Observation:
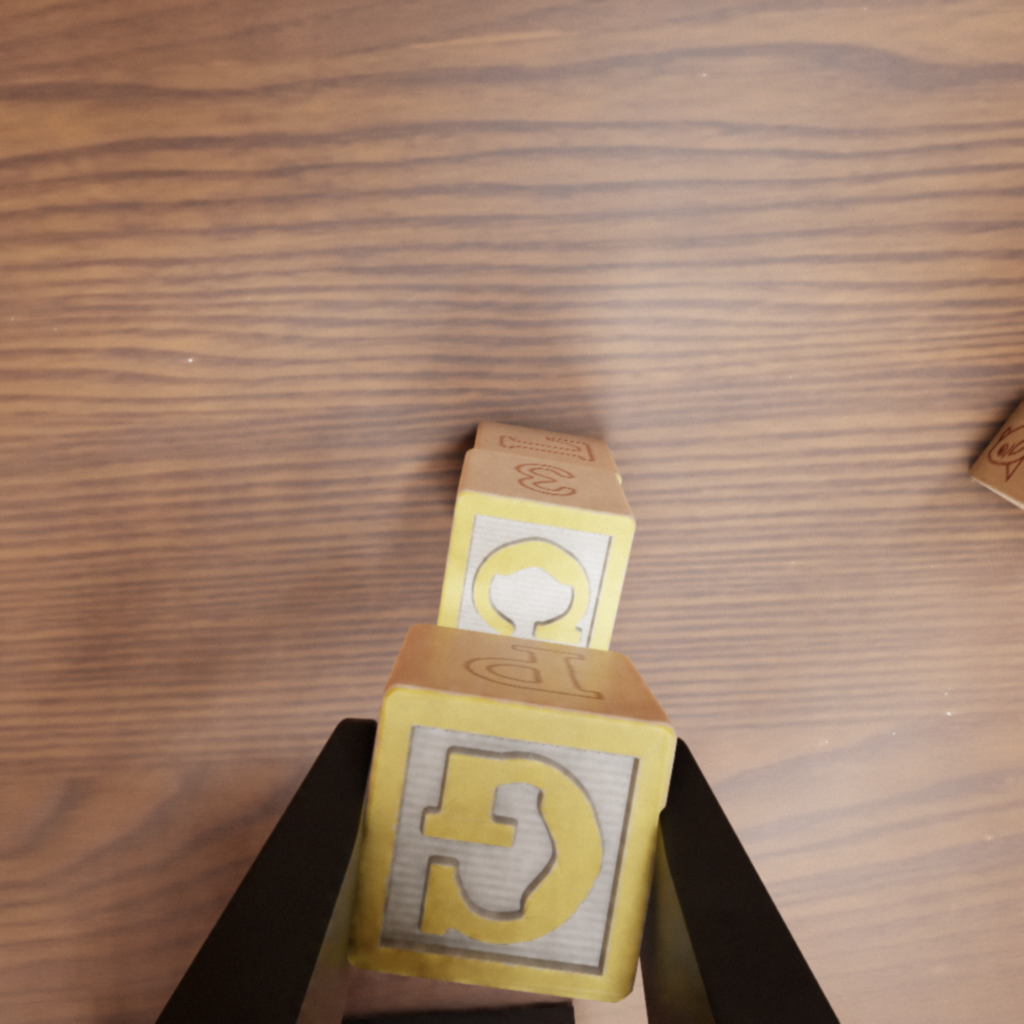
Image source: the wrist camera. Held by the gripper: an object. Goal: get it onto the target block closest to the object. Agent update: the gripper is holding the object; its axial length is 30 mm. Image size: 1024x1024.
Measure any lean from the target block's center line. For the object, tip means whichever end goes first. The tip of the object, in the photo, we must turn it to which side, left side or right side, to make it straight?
right

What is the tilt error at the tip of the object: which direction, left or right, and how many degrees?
Left, 2°

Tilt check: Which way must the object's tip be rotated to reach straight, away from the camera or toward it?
The tip must be rotated 13° toward the camera.

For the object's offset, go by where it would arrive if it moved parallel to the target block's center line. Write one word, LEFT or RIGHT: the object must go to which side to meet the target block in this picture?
RIGHT

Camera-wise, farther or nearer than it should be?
Farther

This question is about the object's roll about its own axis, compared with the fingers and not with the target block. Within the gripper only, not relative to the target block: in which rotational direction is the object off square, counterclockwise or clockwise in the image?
Clockwise
